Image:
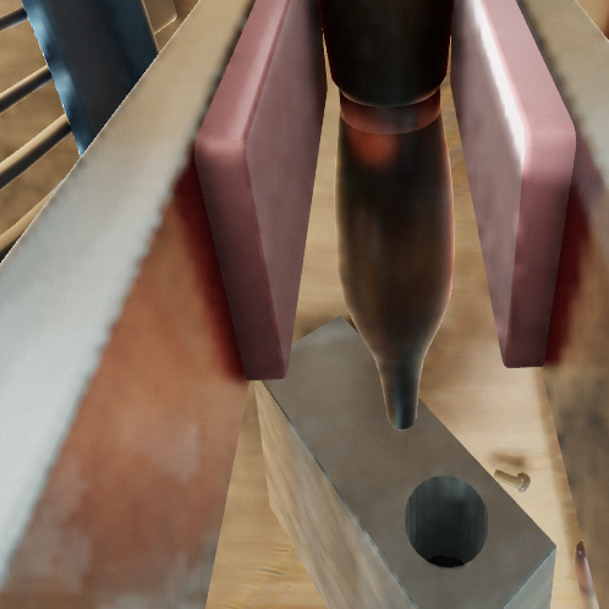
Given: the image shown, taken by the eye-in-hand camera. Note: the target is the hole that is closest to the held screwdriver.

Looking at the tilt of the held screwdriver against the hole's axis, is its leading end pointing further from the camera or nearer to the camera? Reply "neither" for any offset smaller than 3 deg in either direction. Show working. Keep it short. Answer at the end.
Leading end at [402, 420]
50 mm back along its center line: [393, 157]
If it were straight, that would be at [396, 150]
The difference has a component of 6.8 px nearer to the camera
At about 3.88 px/mm, that's 6.8 / 3.88 = 1.8 mm
Its tail end leans asin(1.8 / 50) = 2° that way, so its leading end points further from the camera
So: neither

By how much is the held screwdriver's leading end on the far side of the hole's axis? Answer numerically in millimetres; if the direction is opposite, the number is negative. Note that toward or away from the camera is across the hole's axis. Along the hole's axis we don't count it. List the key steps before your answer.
Leading end at [402, 420], hole at [446, 518]
Gap along the axis ≈ 19.6 mm
Pushed straight in, it lands at [403, 502]
Its miss has a component of 14.8 px further from the camera
Scale that way ≈ 6.29 px/mm
Offset = 14.8 / 6.29 = 2.4 mm
So: 2.4

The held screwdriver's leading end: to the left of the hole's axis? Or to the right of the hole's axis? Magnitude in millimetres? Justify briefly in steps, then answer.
Leading end at [402, 420], hole at [446, 518]
Gap along the axis ≈ 19.6 mm
Pushed straight in, it lands at [403, 502]
Its miss has a component of 42.4 px to the left
Scale that way ≈ 5.83 px/mm
Offset = 42.4 / 5.83 = 7.3 mm
So: 7.3 mm left
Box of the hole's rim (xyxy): [404, 475, 488, 567]
